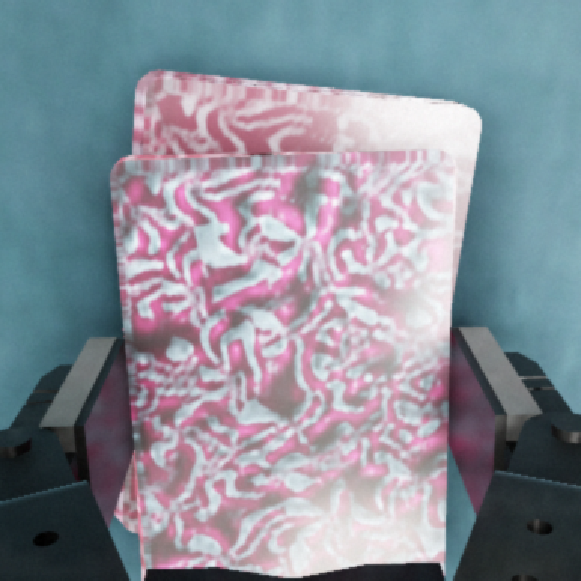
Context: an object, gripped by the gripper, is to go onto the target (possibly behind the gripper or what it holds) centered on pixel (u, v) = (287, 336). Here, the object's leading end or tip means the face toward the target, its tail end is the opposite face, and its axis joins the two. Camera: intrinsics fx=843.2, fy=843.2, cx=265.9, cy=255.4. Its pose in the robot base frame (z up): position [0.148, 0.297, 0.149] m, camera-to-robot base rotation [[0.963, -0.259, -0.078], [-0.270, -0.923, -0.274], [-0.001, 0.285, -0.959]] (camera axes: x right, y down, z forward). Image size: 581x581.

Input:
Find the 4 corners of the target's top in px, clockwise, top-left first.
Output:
(140, 72), (487, 106), (410, 557), (115, 532)

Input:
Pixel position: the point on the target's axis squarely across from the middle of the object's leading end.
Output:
(287, 342)

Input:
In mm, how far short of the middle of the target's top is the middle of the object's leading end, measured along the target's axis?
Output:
3.0 mm

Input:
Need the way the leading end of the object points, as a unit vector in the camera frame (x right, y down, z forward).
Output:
[0.01, -0.28, 0.96]

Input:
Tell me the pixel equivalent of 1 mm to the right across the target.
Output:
5.4

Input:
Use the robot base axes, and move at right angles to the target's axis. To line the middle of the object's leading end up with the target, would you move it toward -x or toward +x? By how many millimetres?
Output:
+x, 2.8 mm

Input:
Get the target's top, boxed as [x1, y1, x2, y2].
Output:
[115, 72, 487, 557]

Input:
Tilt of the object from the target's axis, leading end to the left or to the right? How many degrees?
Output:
Right, 0.8°

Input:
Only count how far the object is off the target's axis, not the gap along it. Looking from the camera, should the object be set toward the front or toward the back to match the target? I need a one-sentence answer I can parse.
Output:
It should be set toward the front.

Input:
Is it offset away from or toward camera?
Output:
Away

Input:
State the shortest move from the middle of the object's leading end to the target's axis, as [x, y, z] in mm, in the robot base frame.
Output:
[2.8, 10.1, 0.0]

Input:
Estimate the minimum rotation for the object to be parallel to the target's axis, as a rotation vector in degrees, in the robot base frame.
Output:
[0, 1, 0]

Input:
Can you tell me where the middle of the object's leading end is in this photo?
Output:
(287, 395)

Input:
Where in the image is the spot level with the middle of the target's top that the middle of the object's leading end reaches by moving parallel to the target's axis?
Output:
(287, 388)

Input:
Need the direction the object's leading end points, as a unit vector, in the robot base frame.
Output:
[0.01, -0.01, -1.00]

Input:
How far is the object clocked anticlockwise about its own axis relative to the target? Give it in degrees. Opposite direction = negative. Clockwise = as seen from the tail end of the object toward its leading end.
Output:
6.6

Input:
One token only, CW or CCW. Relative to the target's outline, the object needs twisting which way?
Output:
CW
